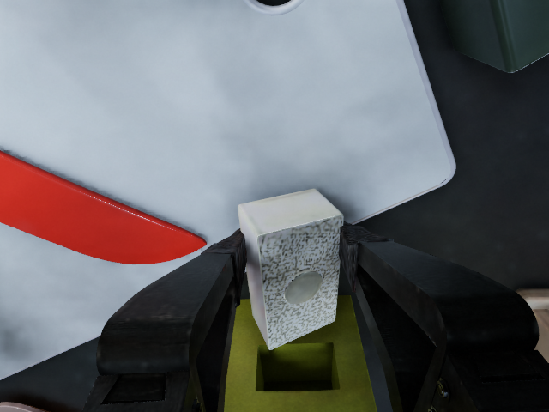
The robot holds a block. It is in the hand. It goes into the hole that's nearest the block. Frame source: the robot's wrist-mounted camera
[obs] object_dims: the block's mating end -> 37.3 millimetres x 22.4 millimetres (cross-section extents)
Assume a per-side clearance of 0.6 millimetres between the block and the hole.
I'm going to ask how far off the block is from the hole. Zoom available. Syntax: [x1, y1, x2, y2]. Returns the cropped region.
[100, 82, 430, 412]
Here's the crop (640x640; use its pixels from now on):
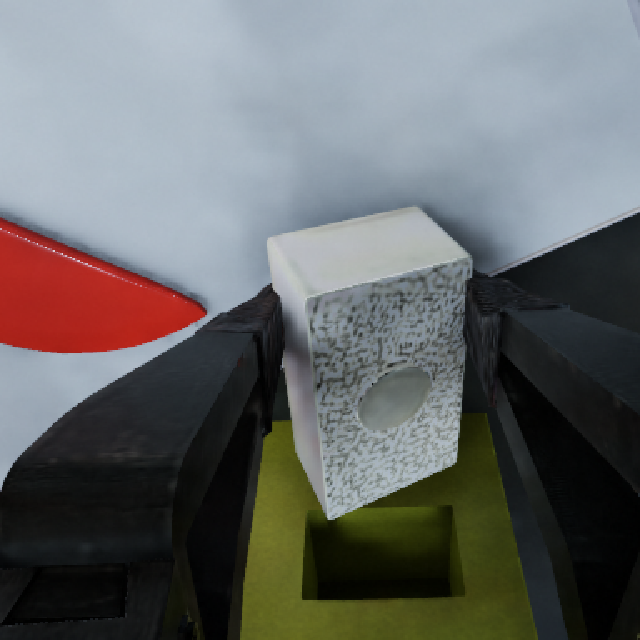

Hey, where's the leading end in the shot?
[375, 458]

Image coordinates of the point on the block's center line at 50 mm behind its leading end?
[367, 318]

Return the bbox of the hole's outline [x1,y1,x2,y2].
[300, 505, 466, 601]

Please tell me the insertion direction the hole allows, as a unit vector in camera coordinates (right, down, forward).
[0.07, 0.83, 0.55]

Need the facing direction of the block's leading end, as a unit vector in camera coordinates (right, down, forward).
[0.07, 0.81, 0.58]

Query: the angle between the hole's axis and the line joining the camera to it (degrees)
30°

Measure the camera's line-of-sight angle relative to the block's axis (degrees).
36°

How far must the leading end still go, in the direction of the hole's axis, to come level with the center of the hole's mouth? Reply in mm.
10.3 mm

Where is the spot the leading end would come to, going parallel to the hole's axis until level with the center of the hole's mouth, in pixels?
[376, 482]

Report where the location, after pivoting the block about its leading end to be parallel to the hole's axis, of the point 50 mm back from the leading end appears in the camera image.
[366, 313]

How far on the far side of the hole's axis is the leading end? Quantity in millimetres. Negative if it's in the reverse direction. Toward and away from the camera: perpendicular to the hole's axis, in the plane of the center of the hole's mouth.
19.5

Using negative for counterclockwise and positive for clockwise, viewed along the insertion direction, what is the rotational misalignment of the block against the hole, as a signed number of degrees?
-25°

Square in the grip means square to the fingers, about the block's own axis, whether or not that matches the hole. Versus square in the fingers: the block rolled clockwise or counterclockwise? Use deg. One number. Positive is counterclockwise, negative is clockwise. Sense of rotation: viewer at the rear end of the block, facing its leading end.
22

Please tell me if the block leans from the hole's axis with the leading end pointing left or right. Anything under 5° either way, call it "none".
none

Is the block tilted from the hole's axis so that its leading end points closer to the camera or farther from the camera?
Farther

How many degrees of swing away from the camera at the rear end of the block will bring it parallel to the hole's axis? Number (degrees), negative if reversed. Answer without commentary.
2

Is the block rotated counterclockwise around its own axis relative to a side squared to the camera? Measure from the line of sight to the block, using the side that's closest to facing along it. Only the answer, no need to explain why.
Yes
